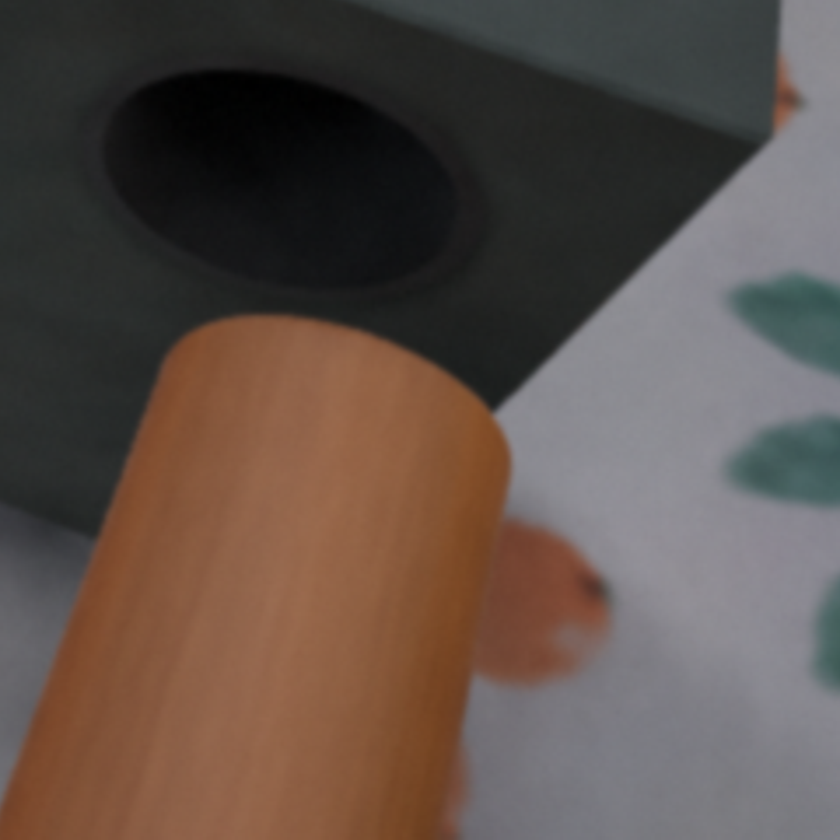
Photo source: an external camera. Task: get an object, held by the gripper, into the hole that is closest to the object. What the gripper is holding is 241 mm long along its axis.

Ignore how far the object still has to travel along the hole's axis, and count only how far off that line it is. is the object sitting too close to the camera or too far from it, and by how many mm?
too far from the camera, 5 mm
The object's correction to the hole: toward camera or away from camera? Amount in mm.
Toward camera, 5 mm.
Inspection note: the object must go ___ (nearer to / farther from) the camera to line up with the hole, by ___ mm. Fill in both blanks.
Nearer to, 5 mm
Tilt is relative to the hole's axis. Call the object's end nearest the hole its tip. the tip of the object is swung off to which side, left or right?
right
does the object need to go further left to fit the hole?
yes
